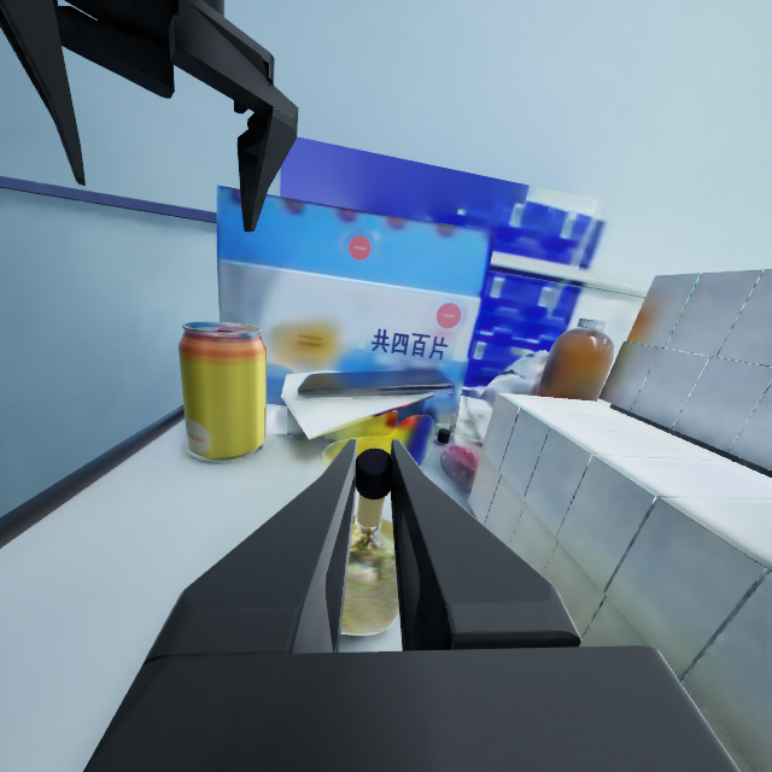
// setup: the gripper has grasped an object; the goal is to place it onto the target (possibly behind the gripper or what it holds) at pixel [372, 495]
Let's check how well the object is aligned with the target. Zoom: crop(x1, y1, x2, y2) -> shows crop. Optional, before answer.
crop(310, 410, 440, 540)
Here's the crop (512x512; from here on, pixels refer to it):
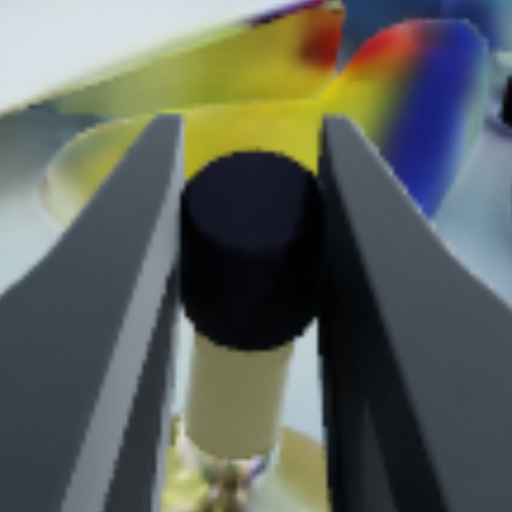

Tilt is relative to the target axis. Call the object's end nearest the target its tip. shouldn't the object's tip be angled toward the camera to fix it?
yes

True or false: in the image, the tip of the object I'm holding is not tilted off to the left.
True

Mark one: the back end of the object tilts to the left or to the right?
left

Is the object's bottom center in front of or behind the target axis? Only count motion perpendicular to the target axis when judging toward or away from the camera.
in front

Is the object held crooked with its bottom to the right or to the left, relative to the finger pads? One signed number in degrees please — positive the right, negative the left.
0

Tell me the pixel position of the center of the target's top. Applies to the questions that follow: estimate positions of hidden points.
(244, 336)

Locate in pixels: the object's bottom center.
(252, 292)

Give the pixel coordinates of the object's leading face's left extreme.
(180, 286)

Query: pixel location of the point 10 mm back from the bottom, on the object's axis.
(253, 225)

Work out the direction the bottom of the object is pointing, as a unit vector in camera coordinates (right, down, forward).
[-0.04, 0.86, 0.51]

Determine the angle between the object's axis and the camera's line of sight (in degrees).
39

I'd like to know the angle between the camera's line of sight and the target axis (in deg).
51

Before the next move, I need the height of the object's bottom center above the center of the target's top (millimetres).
9.7

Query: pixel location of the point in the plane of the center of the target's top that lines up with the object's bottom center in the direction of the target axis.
(241, 368)
